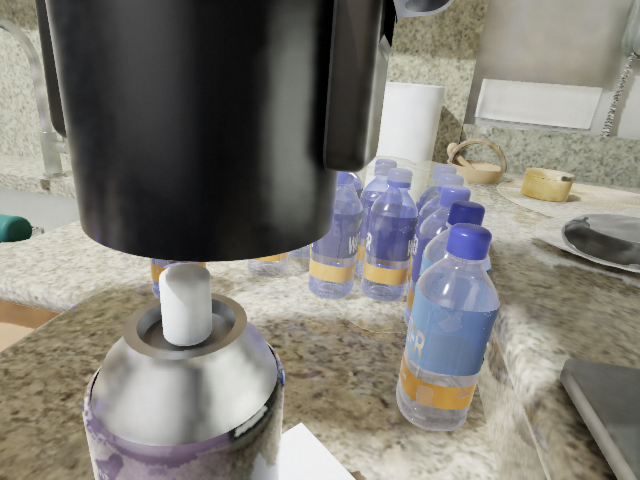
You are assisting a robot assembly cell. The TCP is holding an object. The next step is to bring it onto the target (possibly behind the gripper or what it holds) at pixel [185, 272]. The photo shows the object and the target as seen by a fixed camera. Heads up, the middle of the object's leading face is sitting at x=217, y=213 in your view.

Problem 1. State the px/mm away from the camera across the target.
1.9

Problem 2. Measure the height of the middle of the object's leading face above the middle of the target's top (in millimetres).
17

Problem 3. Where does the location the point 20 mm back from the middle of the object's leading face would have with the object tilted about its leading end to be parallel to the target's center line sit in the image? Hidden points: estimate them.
x=215, y=118

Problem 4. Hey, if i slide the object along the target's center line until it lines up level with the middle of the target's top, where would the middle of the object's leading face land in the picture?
x=218, y=281

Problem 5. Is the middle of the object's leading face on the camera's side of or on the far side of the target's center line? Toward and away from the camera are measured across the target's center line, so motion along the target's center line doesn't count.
camera's side

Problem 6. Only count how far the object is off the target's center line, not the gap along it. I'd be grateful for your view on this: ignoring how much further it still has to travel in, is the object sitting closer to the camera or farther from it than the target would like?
closer
